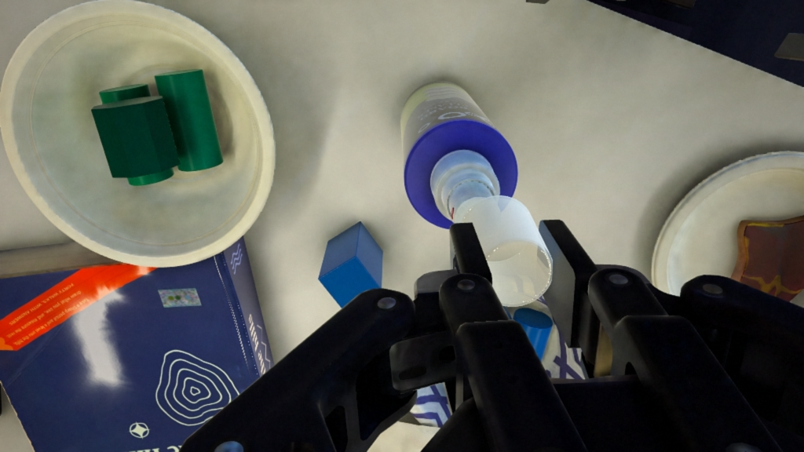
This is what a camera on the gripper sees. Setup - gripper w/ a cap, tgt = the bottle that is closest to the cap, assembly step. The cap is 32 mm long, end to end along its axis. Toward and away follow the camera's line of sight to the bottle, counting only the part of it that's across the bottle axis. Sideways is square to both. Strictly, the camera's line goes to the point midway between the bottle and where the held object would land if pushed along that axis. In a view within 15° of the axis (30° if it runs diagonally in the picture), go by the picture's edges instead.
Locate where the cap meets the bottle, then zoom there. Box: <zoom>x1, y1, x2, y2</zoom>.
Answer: <zoom>430, 160, 580, 310</zoom>
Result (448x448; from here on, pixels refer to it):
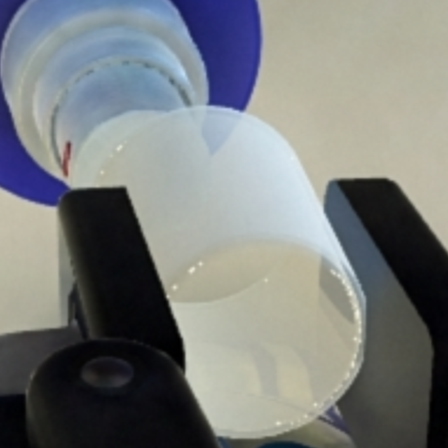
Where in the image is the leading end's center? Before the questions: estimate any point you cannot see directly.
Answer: (197,209)
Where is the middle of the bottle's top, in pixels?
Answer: (141,178)
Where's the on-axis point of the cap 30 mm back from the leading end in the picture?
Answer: (253,335)
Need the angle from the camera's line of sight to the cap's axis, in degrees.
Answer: 25 deg
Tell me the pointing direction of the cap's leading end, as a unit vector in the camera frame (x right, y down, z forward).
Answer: [-0.02, -0.39, 0.92]
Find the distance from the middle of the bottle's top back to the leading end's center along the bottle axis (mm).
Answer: 16.1 mm
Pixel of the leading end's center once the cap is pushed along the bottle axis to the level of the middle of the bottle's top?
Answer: (174,158)
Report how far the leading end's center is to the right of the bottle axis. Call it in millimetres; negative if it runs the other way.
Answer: 4.5
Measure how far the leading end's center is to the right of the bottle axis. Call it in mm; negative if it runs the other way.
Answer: 4.5
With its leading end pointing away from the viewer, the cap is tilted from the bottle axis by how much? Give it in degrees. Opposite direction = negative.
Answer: -1
